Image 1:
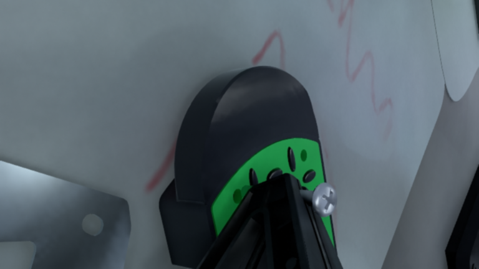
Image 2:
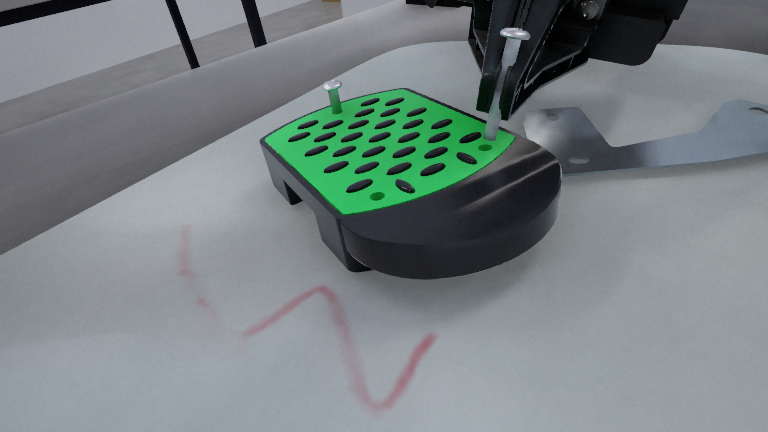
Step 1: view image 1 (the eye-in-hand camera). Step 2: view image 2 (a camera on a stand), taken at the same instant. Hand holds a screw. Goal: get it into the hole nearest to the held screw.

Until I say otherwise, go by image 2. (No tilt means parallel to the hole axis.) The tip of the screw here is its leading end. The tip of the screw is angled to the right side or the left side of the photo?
It is angled to the left side.
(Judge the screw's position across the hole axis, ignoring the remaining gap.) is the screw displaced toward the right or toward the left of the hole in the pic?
toward the right
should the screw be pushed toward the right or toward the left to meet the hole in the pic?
toward the left
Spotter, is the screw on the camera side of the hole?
Yes
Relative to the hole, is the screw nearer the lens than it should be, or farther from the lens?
Nearer
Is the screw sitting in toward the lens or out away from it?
in
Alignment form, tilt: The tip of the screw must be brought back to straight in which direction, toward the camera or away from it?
The tip must be brought back 5° away from the camera.
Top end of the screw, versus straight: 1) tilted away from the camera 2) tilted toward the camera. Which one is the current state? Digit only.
1
